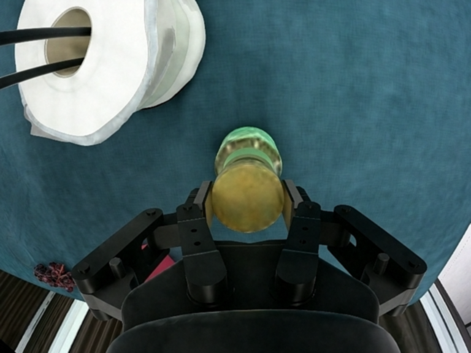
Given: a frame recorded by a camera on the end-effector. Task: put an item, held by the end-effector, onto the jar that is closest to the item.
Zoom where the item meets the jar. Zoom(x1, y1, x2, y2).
zoom(170, 100, 310, 240)
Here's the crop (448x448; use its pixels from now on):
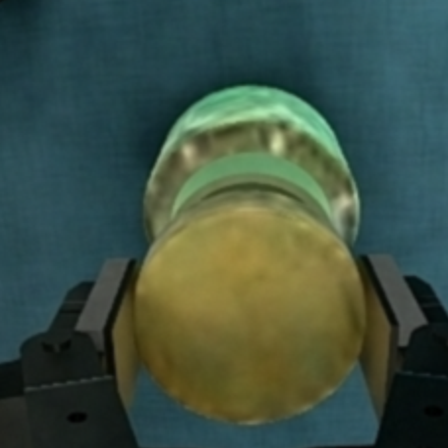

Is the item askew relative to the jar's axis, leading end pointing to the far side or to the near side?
Far side

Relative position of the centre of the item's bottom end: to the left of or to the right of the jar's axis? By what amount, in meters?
0.0004 m left

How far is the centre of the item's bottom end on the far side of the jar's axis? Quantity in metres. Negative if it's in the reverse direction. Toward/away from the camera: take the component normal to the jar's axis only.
-0.0035

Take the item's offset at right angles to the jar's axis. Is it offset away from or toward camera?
Toward

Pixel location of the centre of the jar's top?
(251, 251)

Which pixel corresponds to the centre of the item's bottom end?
(248, 296)

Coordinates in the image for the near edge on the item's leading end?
(249, 189)

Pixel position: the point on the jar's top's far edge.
(250, 321)

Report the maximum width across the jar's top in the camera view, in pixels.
171

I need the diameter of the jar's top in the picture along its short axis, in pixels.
148

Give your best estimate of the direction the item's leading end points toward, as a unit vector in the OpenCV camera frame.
[0.04, -0.31, 0.95]

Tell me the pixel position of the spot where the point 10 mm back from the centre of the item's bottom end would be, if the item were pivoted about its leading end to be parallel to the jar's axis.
(248, 322)

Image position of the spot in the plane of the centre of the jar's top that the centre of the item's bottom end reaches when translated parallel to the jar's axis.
(249, 238)

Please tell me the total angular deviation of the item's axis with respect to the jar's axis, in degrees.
10
